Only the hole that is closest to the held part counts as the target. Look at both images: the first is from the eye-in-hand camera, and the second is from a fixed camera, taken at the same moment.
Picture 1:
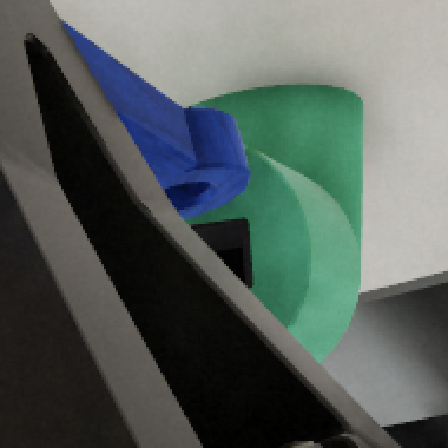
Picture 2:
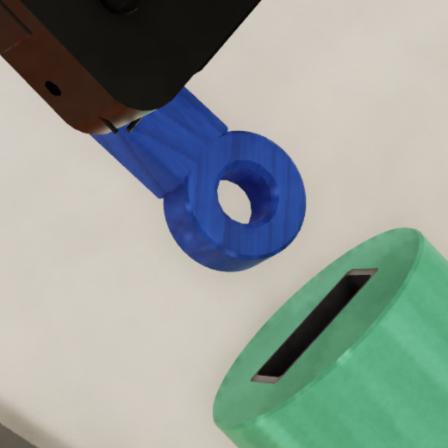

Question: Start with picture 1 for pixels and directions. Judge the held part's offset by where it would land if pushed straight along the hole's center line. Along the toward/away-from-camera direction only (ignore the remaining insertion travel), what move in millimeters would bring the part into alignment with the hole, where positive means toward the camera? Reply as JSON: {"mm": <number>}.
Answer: {"mm": -3.3}
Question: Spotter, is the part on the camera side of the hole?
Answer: Yes
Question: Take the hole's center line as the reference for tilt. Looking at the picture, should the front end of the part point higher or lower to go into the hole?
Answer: higher
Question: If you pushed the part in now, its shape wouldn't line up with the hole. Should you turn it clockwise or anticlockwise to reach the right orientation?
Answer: Turn it clockwise.
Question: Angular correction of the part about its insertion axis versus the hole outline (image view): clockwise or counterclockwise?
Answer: clockwise
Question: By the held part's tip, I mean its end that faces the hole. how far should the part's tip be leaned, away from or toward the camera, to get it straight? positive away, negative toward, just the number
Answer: +4°
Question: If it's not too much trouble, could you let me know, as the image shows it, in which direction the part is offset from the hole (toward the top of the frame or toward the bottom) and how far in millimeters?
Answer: Toward the top of the frame, 13.4 mm
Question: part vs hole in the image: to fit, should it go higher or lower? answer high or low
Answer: low
